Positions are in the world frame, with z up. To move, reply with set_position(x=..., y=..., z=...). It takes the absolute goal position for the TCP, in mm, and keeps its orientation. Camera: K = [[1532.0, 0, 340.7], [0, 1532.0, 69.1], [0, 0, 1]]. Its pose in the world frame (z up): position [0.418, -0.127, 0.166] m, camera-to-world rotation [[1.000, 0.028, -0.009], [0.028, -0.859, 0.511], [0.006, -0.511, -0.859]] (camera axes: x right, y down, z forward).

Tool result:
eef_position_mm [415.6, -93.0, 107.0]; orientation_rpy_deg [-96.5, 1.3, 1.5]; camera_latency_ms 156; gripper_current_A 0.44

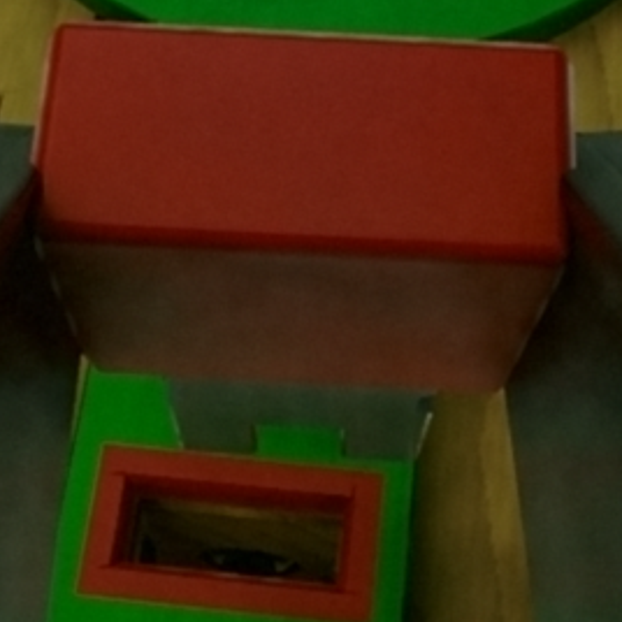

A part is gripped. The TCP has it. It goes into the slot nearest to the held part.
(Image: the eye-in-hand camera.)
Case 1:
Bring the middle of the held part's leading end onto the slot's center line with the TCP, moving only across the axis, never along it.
set_position(x=410.1, y=-96.0, z=107.0)
